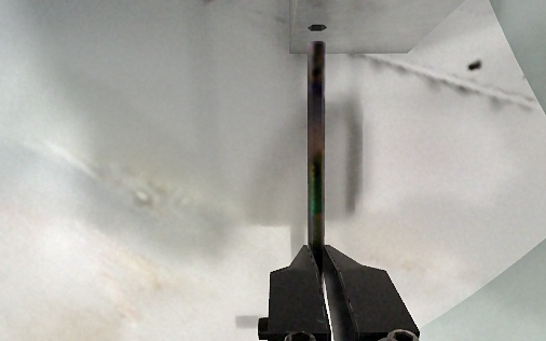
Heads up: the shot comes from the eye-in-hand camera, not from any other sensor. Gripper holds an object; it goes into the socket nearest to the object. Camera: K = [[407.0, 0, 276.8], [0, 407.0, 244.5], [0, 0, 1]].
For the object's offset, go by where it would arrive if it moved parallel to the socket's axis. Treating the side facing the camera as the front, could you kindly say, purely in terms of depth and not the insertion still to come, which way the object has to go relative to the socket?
Toward the back
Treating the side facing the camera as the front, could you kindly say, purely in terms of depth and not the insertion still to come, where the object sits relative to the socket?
In front of it
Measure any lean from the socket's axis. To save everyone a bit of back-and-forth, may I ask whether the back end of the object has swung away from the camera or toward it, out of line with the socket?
Away
